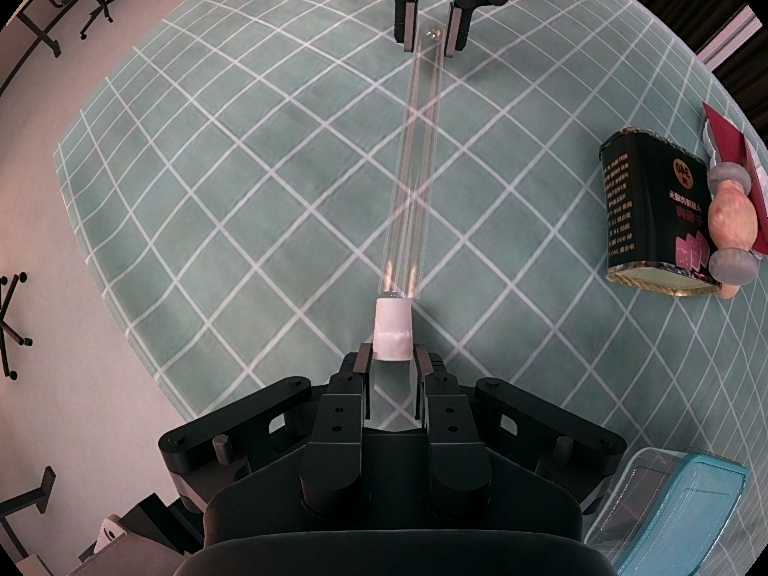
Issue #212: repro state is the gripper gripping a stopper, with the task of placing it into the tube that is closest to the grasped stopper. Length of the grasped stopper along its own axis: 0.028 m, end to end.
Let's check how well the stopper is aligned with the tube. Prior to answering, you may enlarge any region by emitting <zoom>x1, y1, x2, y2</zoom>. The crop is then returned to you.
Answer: <zoom>340, 280, 440, 380</zoom>
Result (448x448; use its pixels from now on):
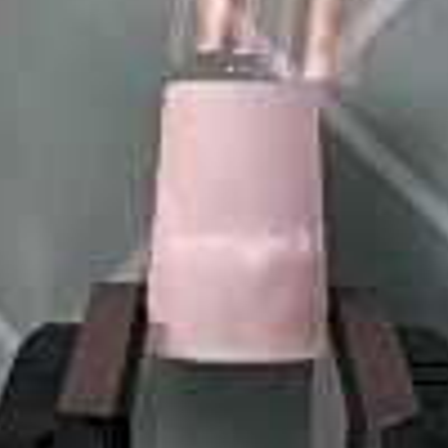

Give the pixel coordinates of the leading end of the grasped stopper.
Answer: (241, 84)

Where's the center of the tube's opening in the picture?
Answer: (261, 69)

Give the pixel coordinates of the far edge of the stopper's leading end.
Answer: (241, 88)

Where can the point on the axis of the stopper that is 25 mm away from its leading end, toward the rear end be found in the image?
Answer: (237, 322)

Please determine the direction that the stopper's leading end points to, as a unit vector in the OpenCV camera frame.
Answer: [0.02, -1.00, 0.09]

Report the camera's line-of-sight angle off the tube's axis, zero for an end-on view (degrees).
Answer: 85.0°

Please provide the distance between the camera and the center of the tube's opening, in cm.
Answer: 14.9 cm

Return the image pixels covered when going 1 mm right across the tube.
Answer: 9.5

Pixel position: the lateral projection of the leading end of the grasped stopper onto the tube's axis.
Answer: (259, 86)

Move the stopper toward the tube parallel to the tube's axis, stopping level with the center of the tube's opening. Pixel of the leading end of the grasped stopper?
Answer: (243, 67)

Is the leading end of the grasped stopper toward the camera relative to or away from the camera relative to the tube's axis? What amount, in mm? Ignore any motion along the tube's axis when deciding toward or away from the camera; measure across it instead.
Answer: Unclear from this view: probably between 11.0 mm toward and 11.0 mm away. A closer look or another angle would help.

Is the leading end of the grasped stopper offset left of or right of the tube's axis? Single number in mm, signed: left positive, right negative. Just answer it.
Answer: +1.9

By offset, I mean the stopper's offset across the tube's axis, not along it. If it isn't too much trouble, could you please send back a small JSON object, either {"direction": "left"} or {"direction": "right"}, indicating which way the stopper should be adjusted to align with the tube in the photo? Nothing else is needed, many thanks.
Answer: {"direction": "right"}

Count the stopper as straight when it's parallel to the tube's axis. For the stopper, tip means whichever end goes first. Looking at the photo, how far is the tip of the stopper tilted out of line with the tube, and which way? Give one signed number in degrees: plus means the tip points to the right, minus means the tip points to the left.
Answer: -7.0°

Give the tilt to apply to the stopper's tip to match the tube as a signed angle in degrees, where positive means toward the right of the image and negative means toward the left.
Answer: +7.0°
